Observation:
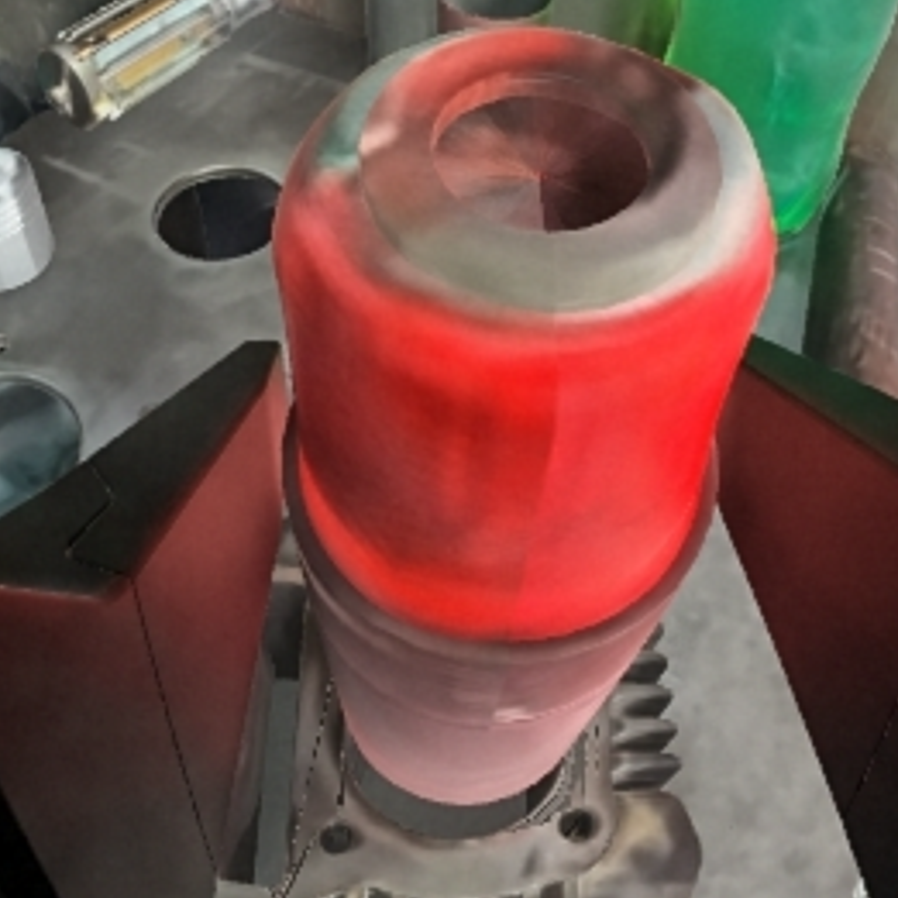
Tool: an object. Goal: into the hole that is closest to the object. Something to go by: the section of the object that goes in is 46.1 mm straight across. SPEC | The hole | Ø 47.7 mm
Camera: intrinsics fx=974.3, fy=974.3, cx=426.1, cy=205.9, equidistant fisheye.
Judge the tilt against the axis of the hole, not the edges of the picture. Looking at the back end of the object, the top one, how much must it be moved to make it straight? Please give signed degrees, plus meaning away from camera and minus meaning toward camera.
+4°
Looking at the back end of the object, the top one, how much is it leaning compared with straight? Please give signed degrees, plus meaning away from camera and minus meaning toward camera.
-4°
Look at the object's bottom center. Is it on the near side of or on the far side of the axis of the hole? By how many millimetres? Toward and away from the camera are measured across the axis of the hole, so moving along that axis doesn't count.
0 mm
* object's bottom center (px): [463, 688]
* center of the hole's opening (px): [455, 735]
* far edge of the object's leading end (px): [482, 581]
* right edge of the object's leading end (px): [583, 705]
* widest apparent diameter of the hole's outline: 218 px
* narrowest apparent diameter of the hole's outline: 197 px
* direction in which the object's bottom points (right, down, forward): [-0.01, 0.69, 0.72]
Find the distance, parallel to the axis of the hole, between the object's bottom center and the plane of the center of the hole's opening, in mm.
Unclear at this size: about 28 to 52 mm. A closer look would settle it.
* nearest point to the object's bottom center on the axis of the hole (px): [463, 689]
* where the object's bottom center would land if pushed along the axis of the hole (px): [455, 734]
